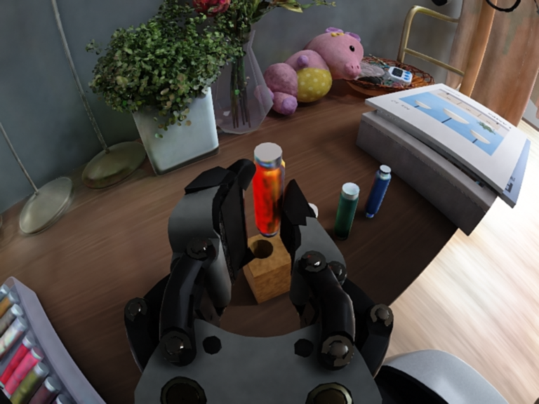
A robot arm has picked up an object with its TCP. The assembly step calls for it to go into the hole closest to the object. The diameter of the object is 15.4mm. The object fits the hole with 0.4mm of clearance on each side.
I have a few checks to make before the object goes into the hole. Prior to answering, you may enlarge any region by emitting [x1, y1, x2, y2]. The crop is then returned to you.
[190, 150, 330, 290]
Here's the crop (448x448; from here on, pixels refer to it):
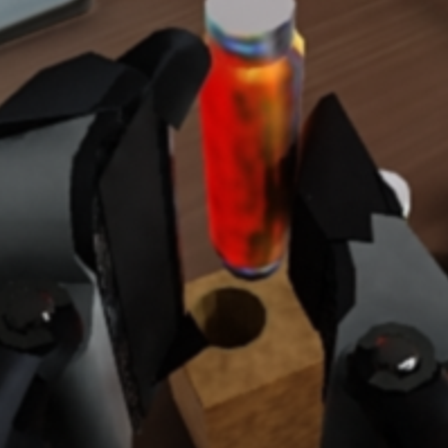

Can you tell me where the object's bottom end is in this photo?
(252, 254)

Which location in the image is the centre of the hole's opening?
(229, 317)

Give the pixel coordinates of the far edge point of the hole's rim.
(227, 286)

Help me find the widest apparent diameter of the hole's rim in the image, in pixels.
75

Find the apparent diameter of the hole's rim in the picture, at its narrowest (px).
61

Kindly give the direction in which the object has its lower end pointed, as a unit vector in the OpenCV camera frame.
[0.00, 0.62, 0.79]

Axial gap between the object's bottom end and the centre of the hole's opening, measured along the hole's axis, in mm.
21.8 mm

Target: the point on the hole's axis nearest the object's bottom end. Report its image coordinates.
(223, 256)

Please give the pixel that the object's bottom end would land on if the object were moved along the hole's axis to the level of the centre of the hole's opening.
(254, 315)

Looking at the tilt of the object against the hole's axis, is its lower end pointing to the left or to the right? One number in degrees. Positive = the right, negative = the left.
-1

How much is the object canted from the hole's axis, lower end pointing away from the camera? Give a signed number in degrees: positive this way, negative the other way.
6

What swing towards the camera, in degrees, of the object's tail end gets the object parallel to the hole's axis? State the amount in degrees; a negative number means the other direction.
-6

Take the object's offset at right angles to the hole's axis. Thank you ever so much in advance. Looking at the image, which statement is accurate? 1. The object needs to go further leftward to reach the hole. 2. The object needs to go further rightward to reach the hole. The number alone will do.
1

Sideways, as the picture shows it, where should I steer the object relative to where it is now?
Further left

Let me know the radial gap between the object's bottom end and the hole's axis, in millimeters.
5.5

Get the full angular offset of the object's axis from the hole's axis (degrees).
6
